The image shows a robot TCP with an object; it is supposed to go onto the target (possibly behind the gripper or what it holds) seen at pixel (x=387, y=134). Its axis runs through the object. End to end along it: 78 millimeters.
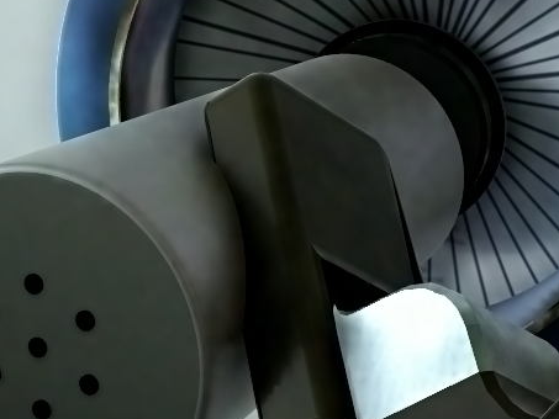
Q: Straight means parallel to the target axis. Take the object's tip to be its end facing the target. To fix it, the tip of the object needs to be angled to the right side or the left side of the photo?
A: It needs to be angled to the left side.
